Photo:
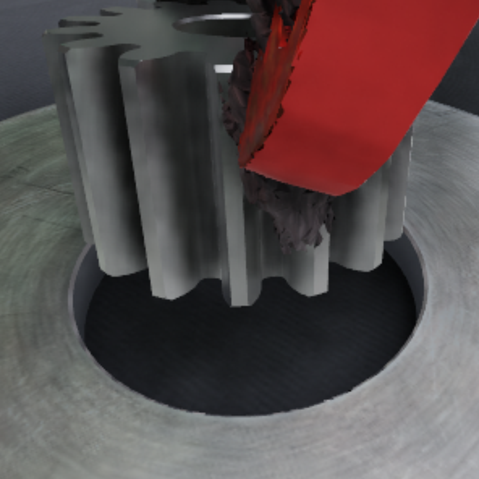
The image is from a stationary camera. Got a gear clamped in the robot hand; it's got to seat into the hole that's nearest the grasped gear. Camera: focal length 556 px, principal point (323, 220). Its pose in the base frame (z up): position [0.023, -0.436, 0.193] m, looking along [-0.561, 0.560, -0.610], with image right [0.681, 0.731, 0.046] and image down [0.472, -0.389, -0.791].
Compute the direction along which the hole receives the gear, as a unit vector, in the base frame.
[0.00, 0.00, -1.00]
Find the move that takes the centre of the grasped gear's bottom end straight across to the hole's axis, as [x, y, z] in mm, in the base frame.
[0.1, 0.5, 0.0]
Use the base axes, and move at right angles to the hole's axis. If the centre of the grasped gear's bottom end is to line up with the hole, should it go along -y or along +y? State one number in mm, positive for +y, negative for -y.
0.5
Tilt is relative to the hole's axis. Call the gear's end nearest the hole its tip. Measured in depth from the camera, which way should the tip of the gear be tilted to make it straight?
Away from the camera
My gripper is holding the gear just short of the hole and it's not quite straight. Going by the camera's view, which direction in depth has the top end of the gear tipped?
Away from the camera
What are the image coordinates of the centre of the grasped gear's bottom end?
(248, 214)
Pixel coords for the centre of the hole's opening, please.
(254, 262)
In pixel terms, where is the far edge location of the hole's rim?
(249, 170)
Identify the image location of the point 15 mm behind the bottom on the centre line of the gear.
(244, 109)
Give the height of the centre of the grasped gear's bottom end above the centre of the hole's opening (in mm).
9.2
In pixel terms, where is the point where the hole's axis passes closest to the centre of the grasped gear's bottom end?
(252, 213)
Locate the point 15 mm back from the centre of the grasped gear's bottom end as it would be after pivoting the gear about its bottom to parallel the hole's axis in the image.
(244, 116)
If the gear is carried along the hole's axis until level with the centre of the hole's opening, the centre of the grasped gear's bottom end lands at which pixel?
(251, 263)
